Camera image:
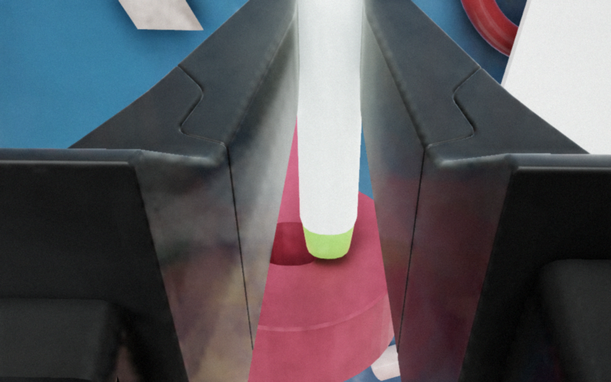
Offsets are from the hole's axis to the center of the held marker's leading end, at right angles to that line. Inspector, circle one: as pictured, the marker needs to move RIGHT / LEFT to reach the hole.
Left
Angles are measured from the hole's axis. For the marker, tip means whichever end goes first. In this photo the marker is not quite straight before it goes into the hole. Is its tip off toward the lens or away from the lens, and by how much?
Away from the lens, 9°
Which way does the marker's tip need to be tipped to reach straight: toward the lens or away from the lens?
Toward the lens, by 9°.
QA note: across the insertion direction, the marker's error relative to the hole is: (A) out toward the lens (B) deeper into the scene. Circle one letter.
A
